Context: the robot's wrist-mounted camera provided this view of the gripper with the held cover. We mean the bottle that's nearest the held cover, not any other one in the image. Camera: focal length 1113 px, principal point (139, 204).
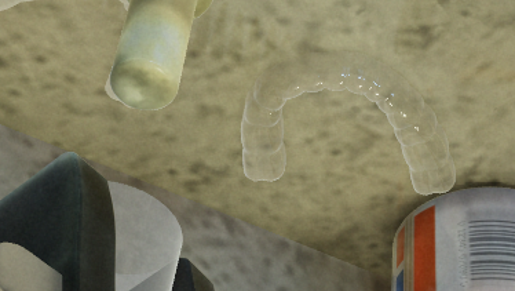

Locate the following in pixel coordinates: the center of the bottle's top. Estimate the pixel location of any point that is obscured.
(142, 88)

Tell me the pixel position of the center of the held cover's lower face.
(112, 229)

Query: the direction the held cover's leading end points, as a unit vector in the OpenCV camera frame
[0.18, -0.74, 0.65]

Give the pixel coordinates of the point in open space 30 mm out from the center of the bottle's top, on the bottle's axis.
(111, 217)

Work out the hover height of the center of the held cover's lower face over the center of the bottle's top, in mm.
36 mm

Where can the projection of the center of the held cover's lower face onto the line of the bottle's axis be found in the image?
(104, 246)

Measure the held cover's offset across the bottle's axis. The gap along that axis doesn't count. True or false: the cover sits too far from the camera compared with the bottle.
False

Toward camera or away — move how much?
4 mm away from the camera.

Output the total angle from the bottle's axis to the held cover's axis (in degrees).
1 degree
